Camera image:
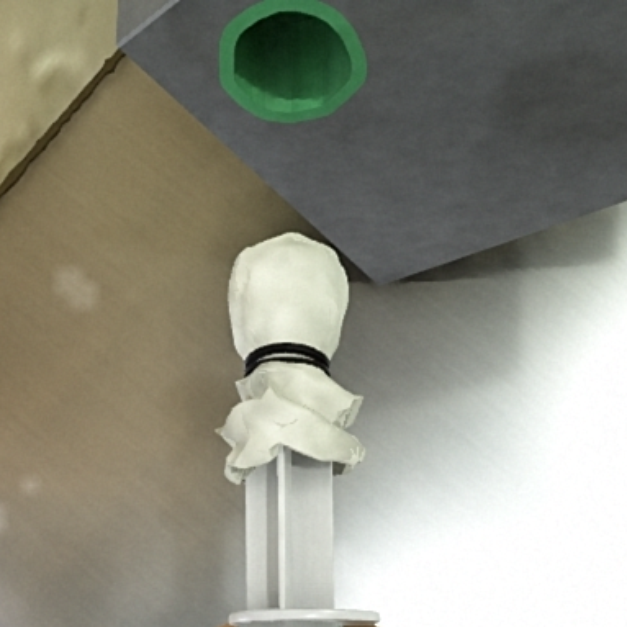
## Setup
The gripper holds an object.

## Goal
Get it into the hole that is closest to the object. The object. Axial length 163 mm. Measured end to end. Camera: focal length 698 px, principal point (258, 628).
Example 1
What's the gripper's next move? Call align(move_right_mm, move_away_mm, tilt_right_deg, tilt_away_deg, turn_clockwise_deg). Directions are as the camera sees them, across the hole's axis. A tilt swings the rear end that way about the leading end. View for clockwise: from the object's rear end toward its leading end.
align(-0.8, 4.5, -3, 1, 0)
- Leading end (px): (288, 251)
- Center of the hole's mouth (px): (291, 66)
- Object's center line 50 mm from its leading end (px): (292, 558)
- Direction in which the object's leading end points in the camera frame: [-0.01, -1.00, 0.07]
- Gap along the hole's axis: 35 mm
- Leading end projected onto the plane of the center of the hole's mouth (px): (297, 43)
